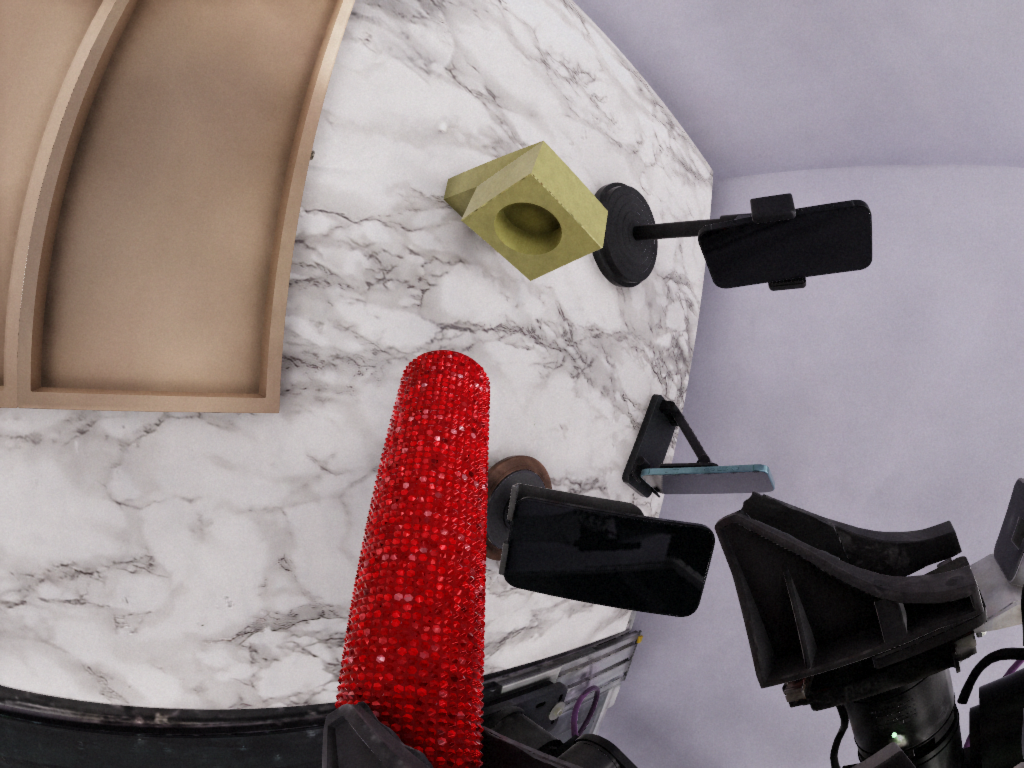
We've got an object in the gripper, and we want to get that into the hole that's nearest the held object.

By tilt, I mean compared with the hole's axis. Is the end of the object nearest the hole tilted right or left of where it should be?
left
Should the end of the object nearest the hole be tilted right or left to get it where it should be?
right
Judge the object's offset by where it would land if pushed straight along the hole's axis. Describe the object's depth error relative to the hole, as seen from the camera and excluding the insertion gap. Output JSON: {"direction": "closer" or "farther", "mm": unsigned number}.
{"direction": "closer", "mm": 2.8}
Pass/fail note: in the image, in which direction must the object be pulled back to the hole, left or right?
Right
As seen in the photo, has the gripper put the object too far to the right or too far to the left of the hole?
It has put it too far to the left.
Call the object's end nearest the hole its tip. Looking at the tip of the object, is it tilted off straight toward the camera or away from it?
Away
